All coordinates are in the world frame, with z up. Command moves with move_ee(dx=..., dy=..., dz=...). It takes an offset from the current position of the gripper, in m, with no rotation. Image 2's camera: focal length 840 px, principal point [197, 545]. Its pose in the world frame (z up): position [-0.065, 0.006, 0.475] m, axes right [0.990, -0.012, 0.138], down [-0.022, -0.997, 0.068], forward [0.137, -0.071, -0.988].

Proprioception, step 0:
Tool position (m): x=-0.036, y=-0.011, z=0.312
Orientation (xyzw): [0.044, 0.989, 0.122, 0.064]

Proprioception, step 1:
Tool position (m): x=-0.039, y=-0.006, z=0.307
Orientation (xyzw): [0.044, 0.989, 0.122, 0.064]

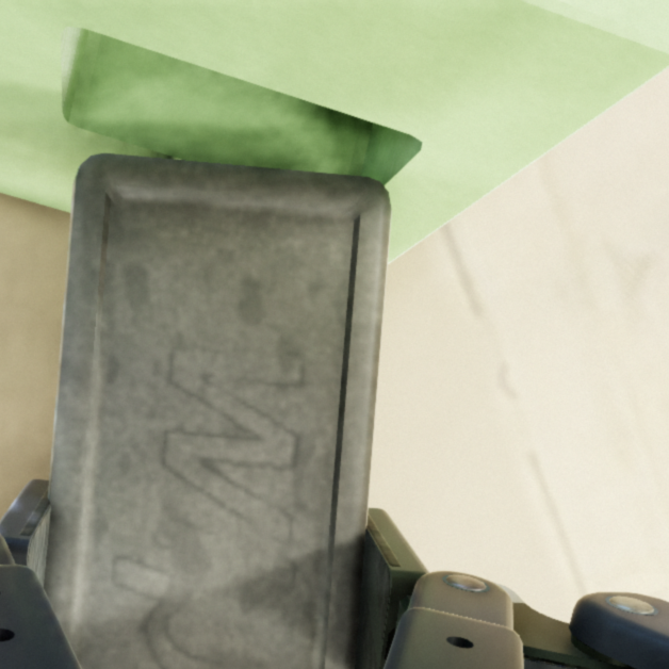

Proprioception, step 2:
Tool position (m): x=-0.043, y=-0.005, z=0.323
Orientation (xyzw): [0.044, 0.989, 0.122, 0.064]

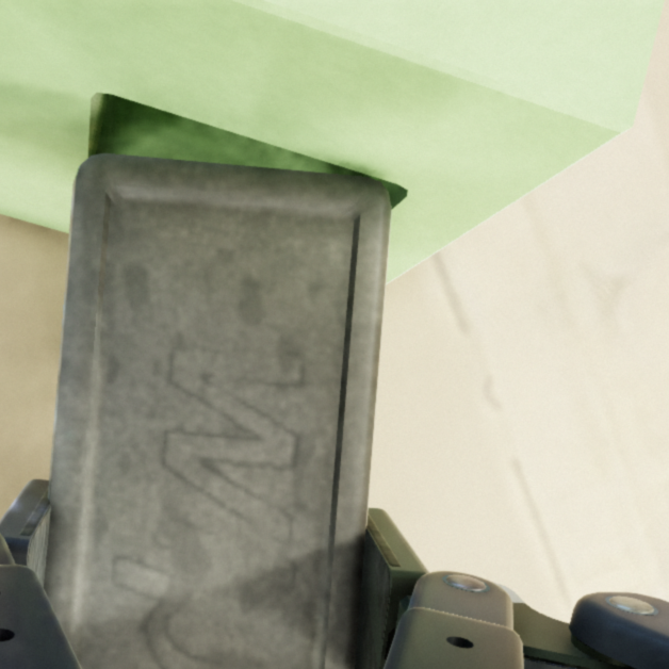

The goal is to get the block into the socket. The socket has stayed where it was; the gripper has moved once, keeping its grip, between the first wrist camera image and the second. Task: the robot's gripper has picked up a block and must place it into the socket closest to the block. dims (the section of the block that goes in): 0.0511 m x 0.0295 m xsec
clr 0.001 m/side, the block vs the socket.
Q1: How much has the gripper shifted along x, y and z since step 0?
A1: x=-0.007, y=0.006, z=0.011

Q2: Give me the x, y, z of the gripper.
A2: x=-0.043, y=-0.005, z=0.323

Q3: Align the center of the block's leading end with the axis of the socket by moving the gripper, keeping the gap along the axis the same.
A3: move_ee(dx=0.001, dy=0.000, dz=-0.002)

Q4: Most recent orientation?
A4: [0.044, 0.989, 0.122, 0.064]
